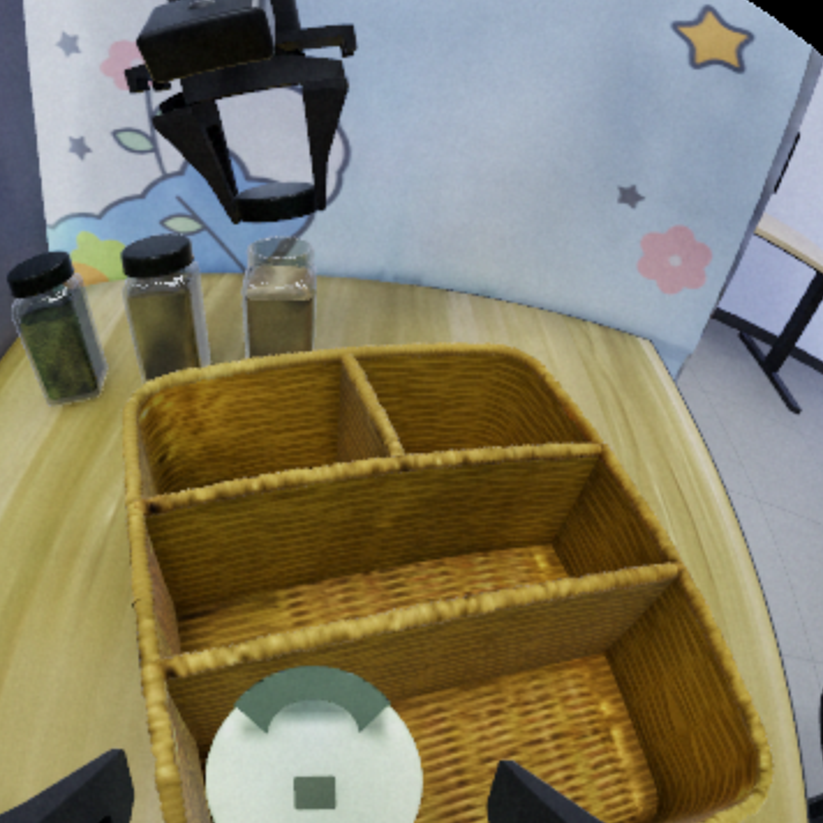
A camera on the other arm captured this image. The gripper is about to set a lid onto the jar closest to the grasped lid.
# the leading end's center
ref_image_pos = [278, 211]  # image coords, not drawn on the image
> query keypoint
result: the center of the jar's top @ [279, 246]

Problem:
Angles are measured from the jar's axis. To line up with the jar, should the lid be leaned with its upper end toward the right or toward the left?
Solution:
Its upper end should be leaned toward the right.

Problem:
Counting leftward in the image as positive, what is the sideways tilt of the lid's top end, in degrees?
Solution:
6.9°

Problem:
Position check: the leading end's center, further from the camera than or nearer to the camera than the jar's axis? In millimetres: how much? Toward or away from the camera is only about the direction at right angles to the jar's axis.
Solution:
Hard to tell from this view: probably between 11 mm nearer and 5 mm further. A closer look or another angle would help.

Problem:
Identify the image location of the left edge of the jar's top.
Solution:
[246, 248]

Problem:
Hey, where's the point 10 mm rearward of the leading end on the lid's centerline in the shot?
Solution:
[275, 195]

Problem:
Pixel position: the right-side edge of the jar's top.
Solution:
[313, 246]

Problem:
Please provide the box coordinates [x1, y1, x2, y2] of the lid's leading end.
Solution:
[237, 201, 319, 223]

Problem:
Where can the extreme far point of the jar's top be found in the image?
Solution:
[279, 235]

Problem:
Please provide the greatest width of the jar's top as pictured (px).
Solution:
67 px

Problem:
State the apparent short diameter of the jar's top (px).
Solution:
22 px

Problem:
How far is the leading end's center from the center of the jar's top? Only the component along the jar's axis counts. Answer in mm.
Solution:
25 mm

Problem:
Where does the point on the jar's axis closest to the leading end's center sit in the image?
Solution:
[279, 208]

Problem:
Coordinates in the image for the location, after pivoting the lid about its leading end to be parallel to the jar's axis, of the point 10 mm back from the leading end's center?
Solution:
[277, 195]
